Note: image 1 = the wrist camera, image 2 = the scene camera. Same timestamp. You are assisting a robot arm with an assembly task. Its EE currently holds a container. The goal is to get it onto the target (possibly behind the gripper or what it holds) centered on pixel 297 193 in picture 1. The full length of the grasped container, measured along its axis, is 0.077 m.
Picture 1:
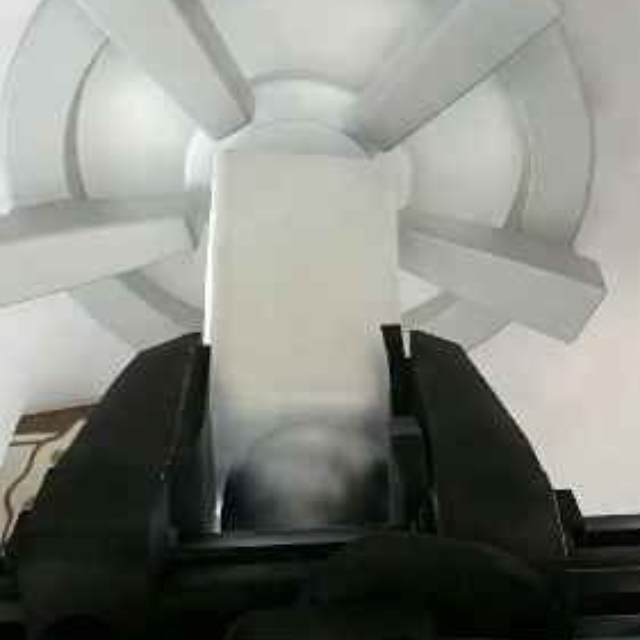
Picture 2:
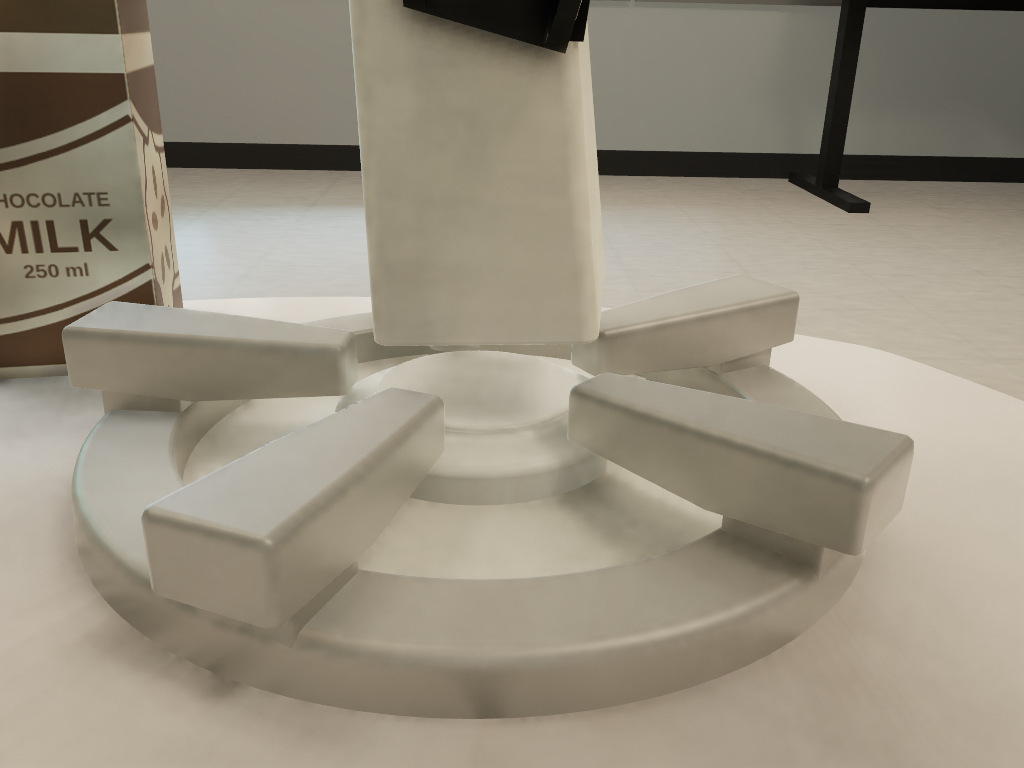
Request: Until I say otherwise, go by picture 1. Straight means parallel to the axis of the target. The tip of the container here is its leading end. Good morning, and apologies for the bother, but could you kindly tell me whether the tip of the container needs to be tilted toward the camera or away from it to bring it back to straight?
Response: Away

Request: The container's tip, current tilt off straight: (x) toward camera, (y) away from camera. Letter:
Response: x

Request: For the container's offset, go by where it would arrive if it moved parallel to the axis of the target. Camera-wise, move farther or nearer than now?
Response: Farther

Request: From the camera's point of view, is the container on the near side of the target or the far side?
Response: The near side.

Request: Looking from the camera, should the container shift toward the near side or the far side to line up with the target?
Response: Far side

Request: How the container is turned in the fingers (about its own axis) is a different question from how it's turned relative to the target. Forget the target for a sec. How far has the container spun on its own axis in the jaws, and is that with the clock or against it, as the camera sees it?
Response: 7 degrees with the clock

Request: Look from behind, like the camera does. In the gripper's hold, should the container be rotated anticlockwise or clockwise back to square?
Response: It should be rotated anticlockwise by 7 degrees.

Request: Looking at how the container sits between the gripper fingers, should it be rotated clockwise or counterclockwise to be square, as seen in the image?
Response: Counterclockwise

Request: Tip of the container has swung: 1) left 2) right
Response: 1

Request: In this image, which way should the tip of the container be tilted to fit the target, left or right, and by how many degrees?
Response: Right, 4 degrees

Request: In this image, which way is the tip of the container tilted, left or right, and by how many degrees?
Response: Left, 4 degrees
